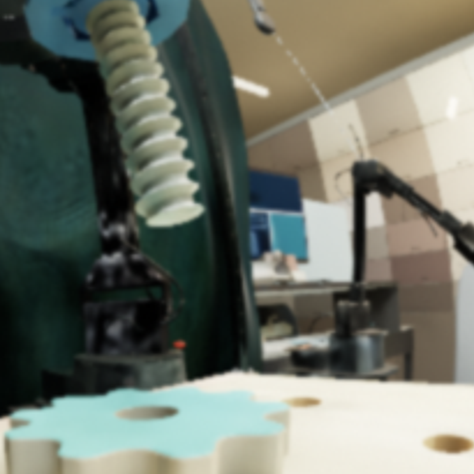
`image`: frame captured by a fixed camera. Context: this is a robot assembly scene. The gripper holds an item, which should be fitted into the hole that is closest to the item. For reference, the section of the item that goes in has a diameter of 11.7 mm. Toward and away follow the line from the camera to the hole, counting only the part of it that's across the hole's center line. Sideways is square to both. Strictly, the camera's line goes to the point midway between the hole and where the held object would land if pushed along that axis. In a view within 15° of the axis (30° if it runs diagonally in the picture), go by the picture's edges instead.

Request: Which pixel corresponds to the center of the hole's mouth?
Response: (146, 412)

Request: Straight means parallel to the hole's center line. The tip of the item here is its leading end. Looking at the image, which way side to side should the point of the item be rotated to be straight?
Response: Left

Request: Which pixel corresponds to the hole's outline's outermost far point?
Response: (148, 405)

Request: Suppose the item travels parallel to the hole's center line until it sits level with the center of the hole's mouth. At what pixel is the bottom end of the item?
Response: (189, 417)

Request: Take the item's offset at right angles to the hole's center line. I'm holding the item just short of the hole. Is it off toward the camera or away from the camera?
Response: It's off toward the camera.

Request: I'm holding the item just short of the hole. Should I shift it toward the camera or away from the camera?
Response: I should shift it away from the camera.

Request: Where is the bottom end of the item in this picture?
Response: (175, 220)

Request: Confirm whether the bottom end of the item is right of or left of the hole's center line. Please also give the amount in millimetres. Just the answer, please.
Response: 8 mm right

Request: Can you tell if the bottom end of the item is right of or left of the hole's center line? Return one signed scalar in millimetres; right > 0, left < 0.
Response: 8

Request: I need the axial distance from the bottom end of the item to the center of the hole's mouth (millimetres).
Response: 33

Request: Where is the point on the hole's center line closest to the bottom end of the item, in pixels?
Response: (133, 230)
